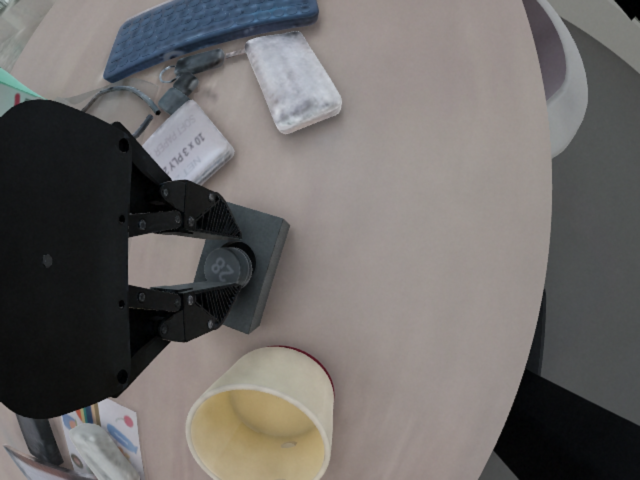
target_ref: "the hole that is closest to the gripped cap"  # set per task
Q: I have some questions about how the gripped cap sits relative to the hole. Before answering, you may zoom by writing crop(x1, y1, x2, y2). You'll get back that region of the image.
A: crop(160, 200, 270, 310)
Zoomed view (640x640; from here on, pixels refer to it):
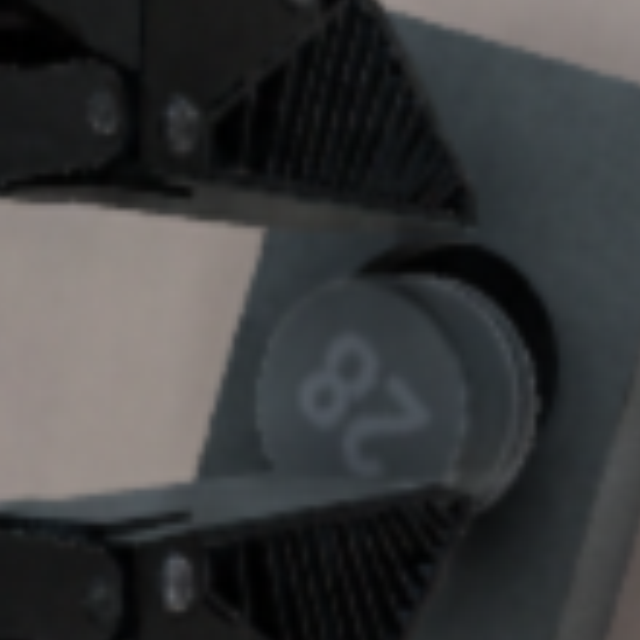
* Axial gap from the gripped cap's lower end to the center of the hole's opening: 4 mm
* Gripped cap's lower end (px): (427, 400)
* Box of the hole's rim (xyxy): [318, 237, 558, 494]
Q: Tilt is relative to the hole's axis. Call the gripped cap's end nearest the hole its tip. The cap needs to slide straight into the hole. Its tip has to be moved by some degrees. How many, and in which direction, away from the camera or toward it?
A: 9 degrees, away from the camera.
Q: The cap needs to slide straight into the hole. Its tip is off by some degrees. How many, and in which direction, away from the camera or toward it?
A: 9 degrees, toward the camera.
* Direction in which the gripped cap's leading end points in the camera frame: [0.20, 0.06, 0.98]
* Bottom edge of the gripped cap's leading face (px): (428, 524)
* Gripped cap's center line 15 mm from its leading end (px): (366, 404)
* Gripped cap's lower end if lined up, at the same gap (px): (425, 365)
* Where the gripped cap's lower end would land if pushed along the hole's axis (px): (437, 400)
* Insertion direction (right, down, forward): [0.04, 0.09, 0.99]
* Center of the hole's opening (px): (435, 365)
